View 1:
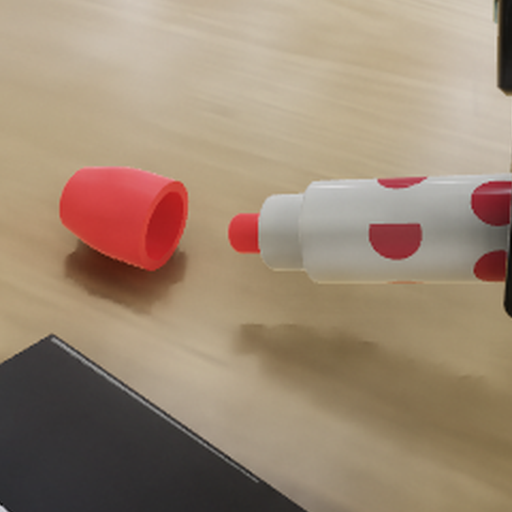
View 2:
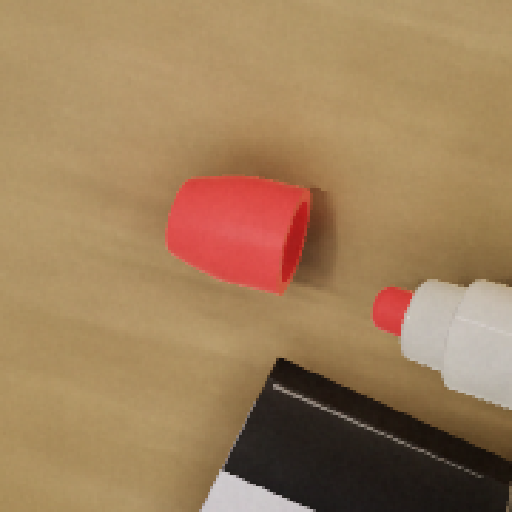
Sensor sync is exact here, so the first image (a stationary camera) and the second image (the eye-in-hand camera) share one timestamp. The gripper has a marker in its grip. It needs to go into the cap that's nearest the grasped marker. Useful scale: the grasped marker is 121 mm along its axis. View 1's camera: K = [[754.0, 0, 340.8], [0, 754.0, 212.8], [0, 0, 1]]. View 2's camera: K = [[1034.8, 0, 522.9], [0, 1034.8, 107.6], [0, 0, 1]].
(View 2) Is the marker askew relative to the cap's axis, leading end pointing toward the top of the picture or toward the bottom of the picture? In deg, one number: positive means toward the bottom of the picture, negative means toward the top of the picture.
-3.9

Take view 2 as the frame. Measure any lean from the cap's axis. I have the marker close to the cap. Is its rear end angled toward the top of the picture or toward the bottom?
Bottom

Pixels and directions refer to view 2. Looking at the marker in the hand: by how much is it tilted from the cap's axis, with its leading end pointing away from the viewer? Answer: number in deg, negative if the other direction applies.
17.6

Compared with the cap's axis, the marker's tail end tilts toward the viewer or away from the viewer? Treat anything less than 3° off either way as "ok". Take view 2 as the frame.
toward

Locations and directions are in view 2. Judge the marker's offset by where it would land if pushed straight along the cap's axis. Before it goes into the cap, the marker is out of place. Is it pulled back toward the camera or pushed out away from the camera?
Pulled back

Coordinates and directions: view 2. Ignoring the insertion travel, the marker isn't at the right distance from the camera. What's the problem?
It's too close to the camera.
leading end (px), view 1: (232, 233)
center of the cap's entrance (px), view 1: (165, 225)
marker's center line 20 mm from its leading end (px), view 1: (344, 231)
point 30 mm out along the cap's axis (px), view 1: (314, 274)
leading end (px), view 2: (377, 305)
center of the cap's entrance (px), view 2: (294, 241)
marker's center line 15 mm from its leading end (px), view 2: (464, 332)
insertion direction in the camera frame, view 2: [-0.98, -0.22, 0.00]
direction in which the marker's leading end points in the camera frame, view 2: [-0.92, -0.22, 0.31]
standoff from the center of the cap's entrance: 16 mm
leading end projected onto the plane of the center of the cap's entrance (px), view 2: (279, 282)
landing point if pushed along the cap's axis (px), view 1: (152, 208)
